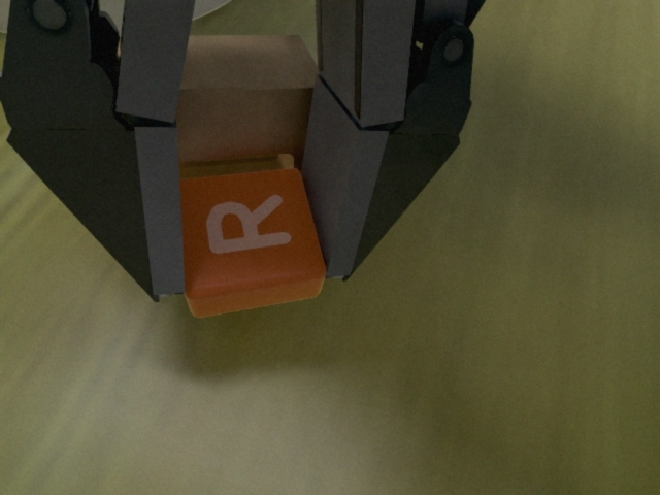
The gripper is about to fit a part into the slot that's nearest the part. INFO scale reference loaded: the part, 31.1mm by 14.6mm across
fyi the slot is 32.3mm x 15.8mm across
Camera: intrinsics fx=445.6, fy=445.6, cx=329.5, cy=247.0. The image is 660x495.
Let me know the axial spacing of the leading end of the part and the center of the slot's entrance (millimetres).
6.8 mm
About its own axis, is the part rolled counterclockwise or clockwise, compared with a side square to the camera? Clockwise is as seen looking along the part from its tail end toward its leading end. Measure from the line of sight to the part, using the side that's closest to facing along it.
Clockwise
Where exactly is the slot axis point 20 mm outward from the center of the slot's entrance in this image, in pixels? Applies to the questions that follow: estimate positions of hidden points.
(247, 232)
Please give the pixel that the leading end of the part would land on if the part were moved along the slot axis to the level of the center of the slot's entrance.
(234, 171)
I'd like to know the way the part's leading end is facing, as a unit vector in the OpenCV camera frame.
[-0.24, -0.87, 0.44]
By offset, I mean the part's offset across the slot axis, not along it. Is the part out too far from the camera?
No
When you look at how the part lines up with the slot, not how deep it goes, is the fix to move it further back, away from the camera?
Yes
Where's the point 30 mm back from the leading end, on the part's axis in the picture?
(258, 293)
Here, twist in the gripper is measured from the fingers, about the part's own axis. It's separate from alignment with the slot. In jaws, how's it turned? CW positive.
-7°
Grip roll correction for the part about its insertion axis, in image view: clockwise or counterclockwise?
clockwise
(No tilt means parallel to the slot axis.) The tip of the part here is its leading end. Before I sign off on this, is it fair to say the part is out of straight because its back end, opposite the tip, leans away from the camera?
Yes
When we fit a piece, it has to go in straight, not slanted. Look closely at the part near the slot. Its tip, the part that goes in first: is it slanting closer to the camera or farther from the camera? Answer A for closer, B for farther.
A
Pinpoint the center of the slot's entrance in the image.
(235, 181)
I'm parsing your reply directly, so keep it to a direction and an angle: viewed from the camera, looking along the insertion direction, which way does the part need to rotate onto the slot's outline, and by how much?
clockwise 2°
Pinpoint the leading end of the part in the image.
(238, 187)
